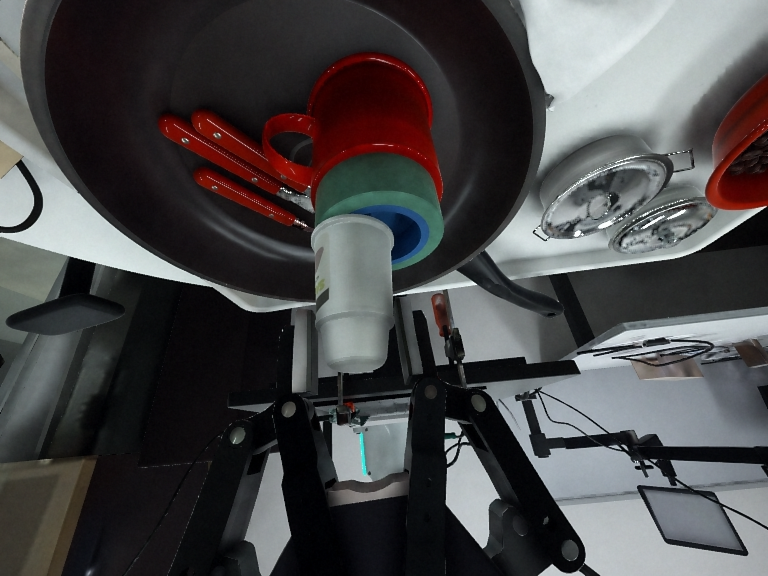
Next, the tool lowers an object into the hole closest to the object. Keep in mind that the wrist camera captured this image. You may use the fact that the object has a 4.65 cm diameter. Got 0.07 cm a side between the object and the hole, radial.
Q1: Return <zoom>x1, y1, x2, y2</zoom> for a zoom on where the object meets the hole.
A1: <zoom>230, 160, 500, 430</zoom>
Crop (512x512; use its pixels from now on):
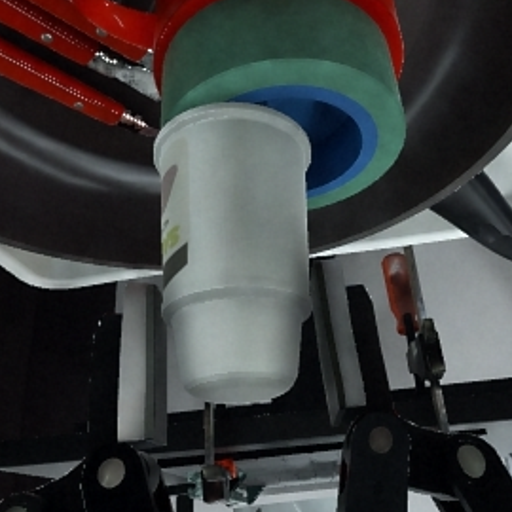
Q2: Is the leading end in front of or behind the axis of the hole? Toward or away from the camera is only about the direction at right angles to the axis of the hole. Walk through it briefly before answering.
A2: Leading end at (233, 154), hole at (284, 152)
Gap along the axis ≈ 1.1 mm
Pushed straight in, it lands at (233, 151)
Its miss has a component of 4.1 px toward the viewer
Scale that way ≈ 2.01 px/mm
Offset = 4.1 / 2.01 = 2.0 mm
Answer: In front
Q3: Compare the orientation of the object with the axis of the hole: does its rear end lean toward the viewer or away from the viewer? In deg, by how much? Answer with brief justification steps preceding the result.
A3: If it were straight, the object would be seen about 53° from end-on
It's seen about 53° from end-on
Its rear end leans 53 - 53 = 0°
Answer: 0°
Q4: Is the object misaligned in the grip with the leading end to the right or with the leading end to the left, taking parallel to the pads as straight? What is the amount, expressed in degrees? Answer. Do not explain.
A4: Right, 3°
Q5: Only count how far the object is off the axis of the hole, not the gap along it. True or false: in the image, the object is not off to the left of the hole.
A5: False
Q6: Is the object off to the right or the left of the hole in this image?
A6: The left
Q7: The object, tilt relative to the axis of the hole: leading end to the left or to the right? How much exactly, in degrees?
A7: Right, 1°
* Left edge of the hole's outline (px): (206, 157)
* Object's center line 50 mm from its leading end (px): (238, 311)
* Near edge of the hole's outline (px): (284, 97)
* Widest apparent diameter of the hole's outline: 157 px
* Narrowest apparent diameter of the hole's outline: 96 px
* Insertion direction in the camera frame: [-0.09, -0.88, 0.46]
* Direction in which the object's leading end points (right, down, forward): [-0.07, -0.89, 0.46]
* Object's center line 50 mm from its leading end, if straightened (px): (240, 311)
